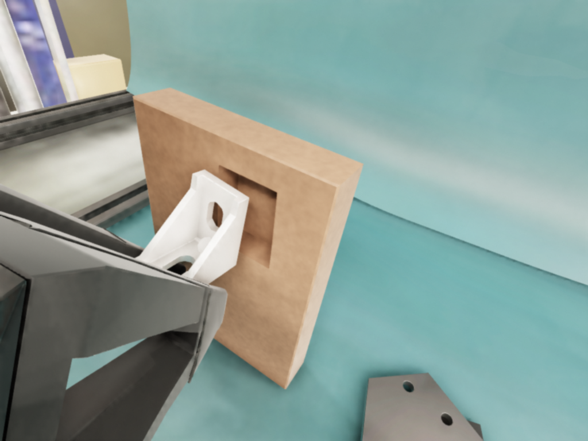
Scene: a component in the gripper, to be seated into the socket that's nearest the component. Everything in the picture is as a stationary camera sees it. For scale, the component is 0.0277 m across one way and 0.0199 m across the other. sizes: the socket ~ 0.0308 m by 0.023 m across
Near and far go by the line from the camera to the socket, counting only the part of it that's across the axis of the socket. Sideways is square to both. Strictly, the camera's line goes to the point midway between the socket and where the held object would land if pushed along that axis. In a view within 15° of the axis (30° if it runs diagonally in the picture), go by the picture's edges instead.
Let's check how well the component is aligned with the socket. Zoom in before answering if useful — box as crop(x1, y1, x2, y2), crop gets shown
crop(80, 130, 300, 350)
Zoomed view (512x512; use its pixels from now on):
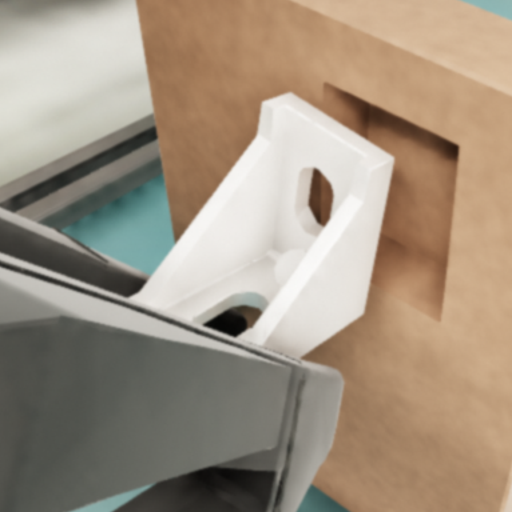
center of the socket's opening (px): (383, 207)
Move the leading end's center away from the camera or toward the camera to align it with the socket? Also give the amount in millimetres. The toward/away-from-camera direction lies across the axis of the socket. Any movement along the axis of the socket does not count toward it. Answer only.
6.2 mm toward
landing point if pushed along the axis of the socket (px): (341, 196)
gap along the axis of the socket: 3.1 mm
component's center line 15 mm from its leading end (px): (242, 250)
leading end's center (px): (326, 206)
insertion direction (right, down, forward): [0.52, -0.47, 0.71]
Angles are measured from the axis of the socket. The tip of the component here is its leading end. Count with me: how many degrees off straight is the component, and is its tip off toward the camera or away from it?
3.9 degrees, away from the camera.
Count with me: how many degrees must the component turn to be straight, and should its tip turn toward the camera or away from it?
3.9 degrees, toward the camera.
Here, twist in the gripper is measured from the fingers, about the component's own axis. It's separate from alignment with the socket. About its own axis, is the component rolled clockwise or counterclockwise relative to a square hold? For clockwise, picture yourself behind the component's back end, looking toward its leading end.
clockwise
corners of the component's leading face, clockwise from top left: (285, 89), (399, 158), (364, 314), (267, 245)
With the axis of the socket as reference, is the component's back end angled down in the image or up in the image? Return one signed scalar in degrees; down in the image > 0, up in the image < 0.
-4.7
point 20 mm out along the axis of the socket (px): (276, 284)
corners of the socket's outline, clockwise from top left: (319, 79), (464, 147), (440, 323), (320, 254)
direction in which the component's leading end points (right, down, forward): [0.53, -0.37, 0.76]
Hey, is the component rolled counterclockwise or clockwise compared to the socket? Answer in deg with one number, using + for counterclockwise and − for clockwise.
-4.6
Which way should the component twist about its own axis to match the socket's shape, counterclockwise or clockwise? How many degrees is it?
4.6 degrees counterclockwise
